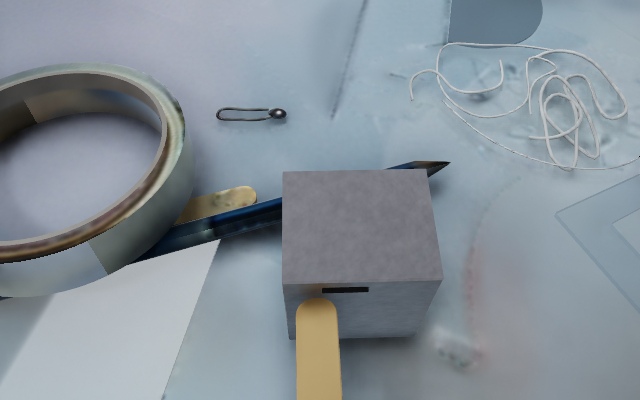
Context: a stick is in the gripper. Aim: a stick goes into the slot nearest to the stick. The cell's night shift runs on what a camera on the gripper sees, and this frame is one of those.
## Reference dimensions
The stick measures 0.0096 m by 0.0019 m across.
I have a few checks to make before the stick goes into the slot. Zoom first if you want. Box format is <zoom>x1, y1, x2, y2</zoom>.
<zoom>250, 240, 410, 400</zoom>
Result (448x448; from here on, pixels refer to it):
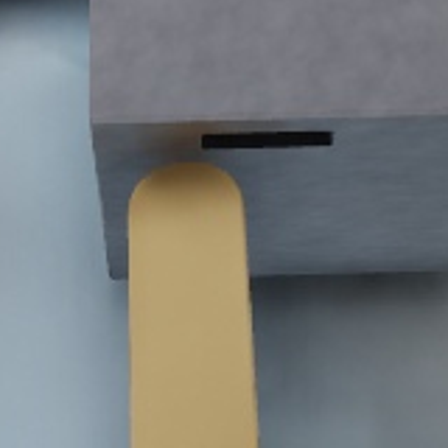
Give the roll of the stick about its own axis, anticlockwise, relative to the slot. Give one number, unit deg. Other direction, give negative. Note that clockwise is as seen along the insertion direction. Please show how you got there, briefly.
Across its leading end, its midline runs from [140, 171] to [229, 163]
Matched to the slot, that would run from [140, 168] to [229, 165]
So it's rolled about 7° anticlockwise
Answer: 7
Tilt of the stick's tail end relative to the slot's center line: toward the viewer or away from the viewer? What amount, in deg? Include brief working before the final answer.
Leading end at [184, 167]
10 mm back along its center line: [188, 278]
If it were straight, that would be at [188, 282]
The difference has a component of 4.2 px toward the viewer
At about 3.86 px/mm, that's 4.2 / 3.86 = 1.1 mm
Its tail end leans asin(1.1 / 10) = 6° that way, so its leading end points away from the viewer
Answer: 6° toward
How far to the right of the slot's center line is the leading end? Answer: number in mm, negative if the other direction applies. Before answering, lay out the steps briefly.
Leading end at [184, 167], slot at [267, 140]
Gap along the axis ≈ 0.9 mm
Pushed straight in, it lands at [184, 156]
Its miss has a component of 83.9 px to the left
Scale that way ≈ 11.84 px/mm
Offset = 83.9 / 11.84 = 7.1 mm
Answer: -7.1
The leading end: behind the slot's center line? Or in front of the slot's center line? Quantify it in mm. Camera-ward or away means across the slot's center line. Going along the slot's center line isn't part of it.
2.9 mm behind
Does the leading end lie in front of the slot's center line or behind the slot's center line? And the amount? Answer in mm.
2.9 mm behind
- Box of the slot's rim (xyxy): [201, 130, 335, 149]
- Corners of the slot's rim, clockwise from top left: [201, 133], [335, 130], [332, 146], [201, 149]
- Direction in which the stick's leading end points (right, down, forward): [-0.04, -0.79, 0.62]
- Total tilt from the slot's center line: 6°
